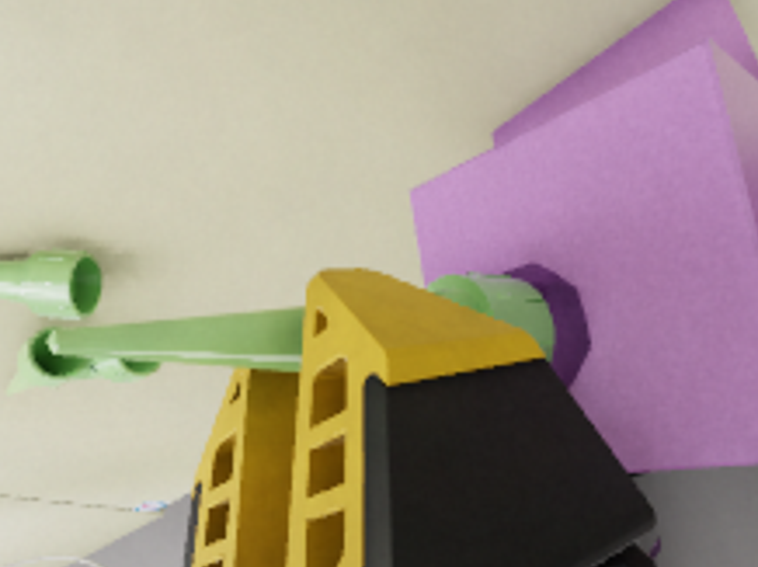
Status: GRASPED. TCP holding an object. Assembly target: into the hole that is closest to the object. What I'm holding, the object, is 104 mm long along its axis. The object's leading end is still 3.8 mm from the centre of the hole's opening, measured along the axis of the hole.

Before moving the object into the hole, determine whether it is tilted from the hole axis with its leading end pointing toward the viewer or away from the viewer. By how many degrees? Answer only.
Toward, 5.9 degrees
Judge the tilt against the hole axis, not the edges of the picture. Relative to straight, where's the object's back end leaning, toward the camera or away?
It's leaning away from the camera.
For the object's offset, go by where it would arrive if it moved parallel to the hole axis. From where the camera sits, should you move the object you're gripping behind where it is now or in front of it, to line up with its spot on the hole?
In front
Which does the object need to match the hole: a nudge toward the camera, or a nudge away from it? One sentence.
It needs a nudge toward the camera.
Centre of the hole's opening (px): (525, 334)
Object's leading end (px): (507, 336)
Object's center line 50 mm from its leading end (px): (344, 338)
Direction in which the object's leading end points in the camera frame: [0.77, 0.01, 0.64]
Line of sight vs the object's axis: 41.5 degrees
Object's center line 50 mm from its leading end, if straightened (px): (359, 338)
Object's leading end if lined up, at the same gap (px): (516, 335)
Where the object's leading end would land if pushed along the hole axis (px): (516, 336)
